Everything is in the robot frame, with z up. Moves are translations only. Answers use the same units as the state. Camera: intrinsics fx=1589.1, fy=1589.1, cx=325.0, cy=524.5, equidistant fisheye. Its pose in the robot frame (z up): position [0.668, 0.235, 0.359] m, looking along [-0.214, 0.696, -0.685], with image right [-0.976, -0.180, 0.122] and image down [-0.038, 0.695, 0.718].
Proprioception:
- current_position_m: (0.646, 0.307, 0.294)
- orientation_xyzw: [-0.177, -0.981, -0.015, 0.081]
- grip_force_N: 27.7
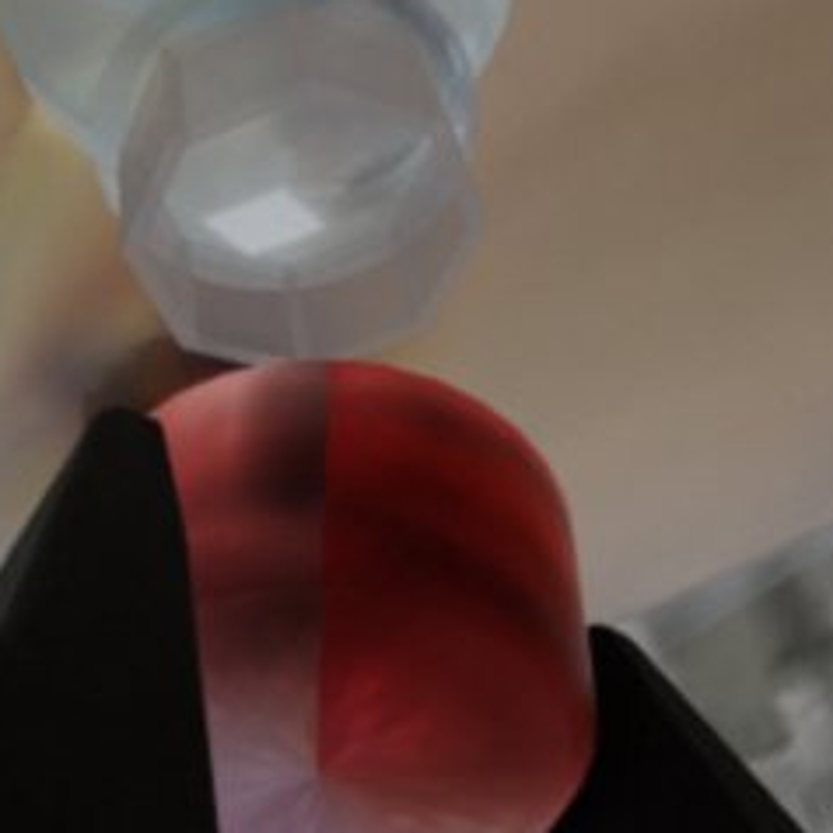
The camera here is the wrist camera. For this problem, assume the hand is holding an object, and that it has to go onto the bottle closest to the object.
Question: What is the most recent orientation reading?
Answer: [-0.177, -0.981, -0.015, 0.081]

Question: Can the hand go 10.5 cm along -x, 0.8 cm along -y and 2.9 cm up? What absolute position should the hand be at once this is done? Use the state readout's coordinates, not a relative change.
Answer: (0.541, 0.299, 0.323)

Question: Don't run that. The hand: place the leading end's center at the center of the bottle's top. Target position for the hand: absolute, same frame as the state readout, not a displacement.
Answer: (0.645, 0.301, 0.267)
